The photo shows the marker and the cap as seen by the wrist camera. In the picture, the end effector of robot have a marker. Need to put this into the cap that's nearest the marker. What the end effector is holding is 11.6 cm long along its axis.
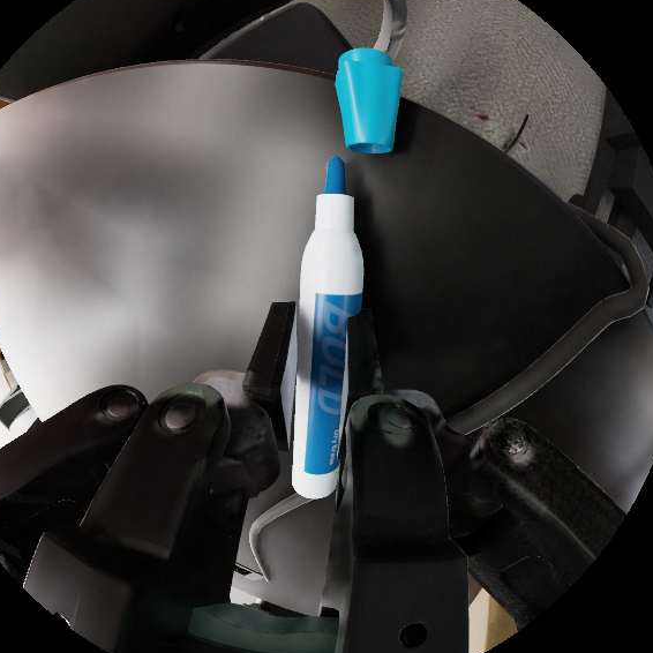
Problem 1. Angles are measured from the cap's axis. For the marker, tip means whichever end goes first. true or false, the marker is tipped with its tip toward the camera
false
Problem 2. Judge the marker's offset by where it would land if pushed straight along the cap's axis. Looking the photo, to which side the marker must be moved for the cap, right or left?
Right
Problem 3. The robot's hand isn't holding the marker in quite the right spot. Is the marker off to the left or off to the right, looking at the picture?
It's off to the left.
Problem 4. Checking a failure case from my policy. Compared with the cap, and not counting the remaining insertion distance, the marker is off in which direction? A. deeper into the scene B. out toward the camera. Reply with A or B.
A
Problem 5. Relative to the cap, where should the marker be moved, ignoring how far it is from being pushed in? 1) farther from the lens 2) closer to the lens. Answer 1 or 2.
2
